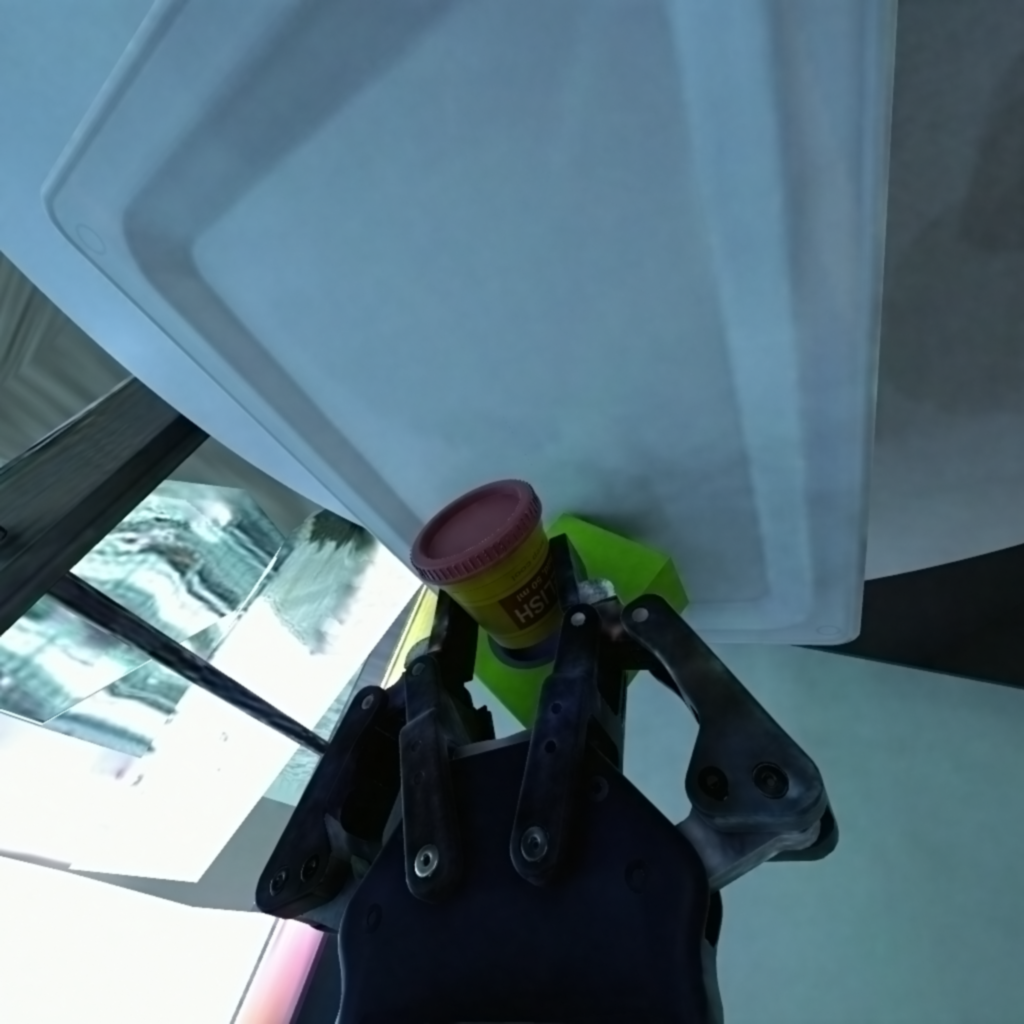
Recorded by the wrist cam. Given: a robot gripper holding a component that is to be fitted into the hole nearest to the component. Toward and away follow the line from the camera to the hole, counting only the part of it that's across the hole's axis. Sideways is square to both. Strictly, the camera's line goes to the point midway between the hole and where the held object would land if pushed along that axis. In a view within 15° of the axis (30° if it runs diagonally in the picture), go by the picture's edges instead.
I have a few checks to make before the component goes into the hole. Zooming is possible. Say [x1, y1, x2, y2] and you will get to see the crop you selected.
[430, 410, 710, 690]
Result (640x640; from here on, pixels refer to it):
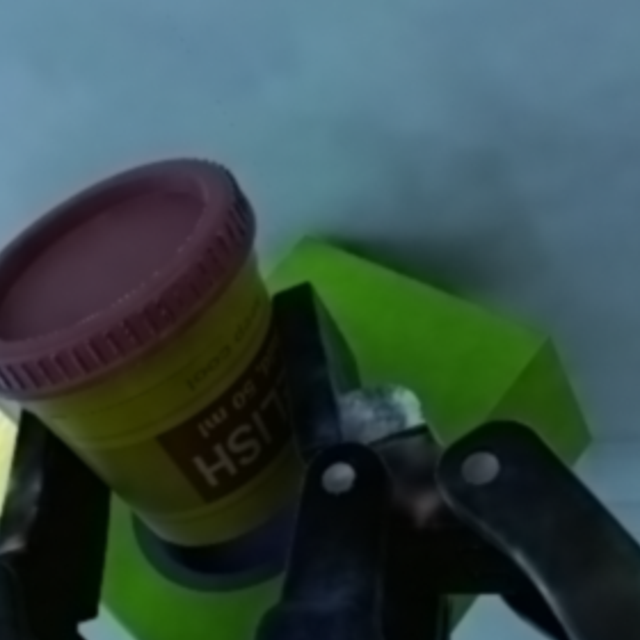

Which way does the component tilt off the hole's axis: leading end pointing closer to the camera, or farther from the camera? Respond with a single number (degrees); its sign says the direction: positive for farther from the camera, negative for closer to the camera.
-11

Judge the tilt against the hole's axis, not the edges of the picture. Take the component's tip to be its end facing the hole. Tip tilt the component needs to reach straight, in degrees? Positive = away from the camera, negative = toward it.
+11°

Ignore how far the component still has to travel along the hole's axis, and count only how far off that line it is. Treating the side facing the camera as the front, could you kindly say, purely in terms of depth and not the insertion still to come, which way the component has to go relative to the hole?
Toward the back

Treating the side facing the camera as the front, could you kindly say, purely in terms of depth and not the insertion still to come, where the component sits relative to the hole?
In front of it
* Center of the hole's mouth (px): (238, 472)
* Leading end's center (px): (229, 464)
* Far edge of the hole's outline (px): (189, 414)
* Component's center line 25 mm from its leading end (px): (164, 365)
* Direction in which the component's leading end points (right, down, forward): [0.46, 0.77, 0.44]
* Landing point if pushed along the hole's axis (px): (267, 508)
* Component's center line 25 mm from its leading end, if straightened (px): (164, 387)
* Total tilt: 12°
